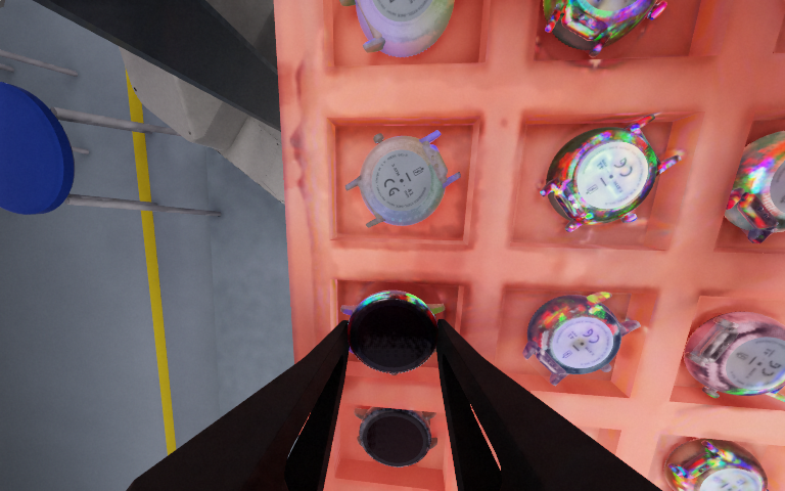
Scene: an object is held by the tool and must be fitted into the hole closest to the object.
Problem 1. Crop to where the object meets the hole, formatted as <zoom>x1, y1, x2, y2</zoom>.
<zoom>240, 150, 500, 410</zoom>
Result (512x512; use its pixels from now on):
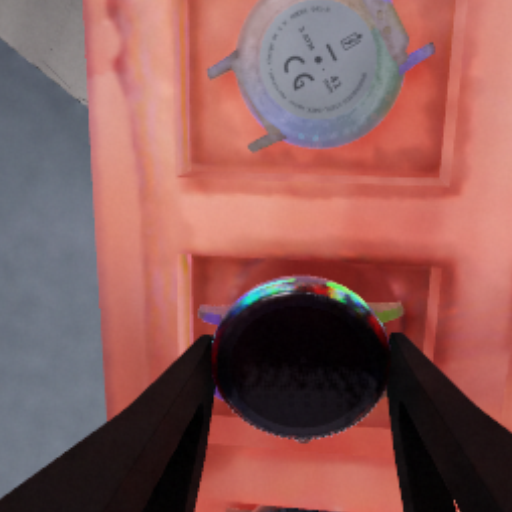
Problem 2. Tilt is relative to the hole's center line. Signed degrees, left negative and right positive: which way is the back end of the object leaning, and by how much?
+4°
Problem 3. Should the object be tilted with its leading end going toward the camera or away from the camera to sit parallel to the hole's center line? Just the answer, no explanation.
Away
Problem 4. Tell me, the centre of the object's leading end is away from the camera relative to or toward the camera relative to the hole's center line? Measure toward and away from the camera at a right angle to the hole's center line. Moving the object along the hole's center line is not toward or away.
Toward
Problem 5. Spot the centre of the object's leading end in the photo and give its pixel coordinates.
[301, 341]
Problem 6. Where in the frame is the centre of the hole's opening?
[302, 359]
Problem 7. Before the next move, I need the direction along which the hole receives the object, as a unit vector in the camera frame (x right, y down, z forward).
[0.09, -0.18, 0.98]
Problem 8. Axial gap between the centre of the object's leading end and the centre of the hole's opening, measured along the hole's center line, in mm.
3 mm
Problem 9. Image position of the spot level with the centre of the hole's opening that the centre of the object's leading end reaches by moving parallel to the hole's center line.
[302, 335]
